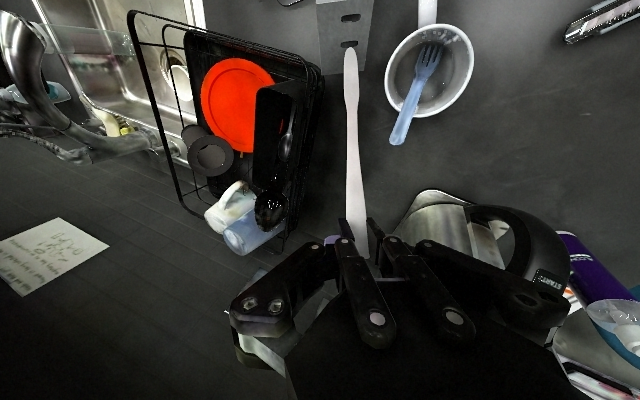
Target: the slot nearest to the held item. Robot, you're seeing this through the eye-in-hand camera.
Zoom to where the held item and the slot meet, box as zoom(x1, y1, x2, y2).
zoom(280, 30, 380, 130)
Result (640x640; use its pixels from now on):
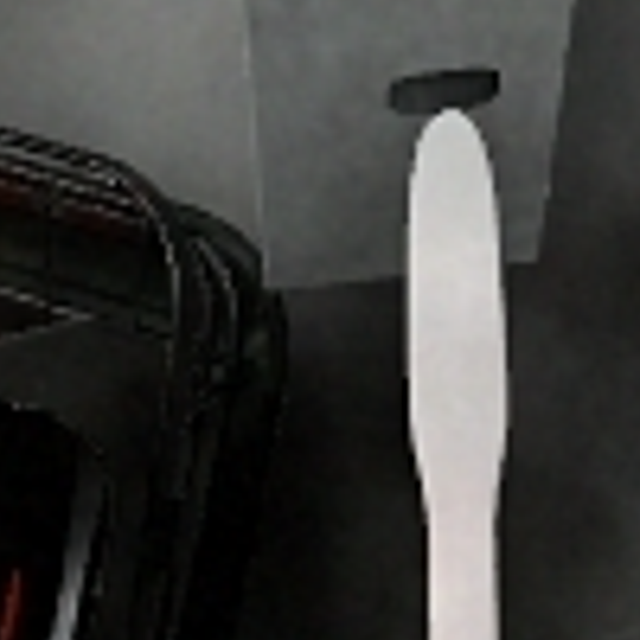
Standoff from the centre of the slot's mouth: 15.8 mm

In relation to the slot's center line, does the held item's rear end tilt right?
No

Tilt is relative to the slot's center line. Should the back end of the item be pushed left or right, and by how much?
Right, 5°

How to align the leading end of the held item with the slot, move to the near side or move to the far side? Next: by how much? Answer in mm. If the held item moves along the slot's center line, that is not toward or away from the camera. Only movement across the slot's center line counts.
Far side, 6.9 mm

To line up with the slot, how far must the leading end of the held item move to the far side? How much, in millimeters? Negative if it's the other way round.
6.9
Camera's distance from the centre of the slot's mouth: 28.8 cm
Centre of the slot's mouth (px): [442, 93]
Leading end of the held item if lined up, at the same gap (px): [452, 155]
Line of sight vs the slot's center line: 34°
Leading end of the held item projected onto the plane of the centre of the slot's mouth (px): [439, 51]
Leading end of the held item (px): [449, 114]
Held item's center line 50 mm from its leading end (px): [458, 348]
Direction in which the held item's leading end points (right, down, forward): [0.02, -0.96, 0.29]
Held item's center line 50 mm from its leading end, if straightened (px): [485, 335]
